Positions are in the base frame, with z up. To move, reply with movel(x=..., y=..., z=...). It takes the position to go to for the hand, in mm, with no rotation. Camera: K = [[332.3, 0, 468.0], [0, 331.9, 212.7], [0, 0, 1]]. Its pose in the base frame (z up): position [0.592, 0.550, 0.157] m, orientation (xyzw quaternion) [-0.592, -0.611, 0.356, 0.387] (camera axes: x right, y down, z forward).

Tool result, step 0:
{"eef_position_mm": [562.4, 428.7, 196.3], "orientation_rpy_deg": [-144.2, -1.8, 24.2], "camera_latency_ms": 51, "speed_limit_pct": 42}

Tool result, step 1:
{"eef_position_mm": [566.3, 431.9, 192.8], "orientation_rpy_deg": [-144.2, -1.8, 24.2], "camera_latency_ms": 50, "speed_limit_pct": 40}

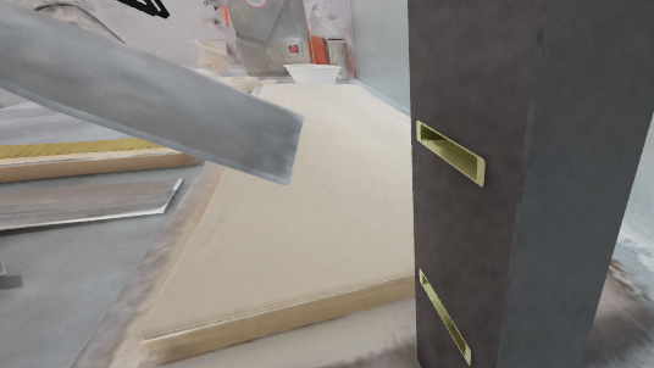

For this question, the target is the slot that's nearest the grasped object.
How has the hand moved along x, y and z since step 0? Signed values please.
[3.9, 3.2, -3.5]
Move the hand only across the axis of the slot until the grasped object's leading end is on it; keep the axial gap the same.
movel(x=566.6, y=432.0, z=190.2)
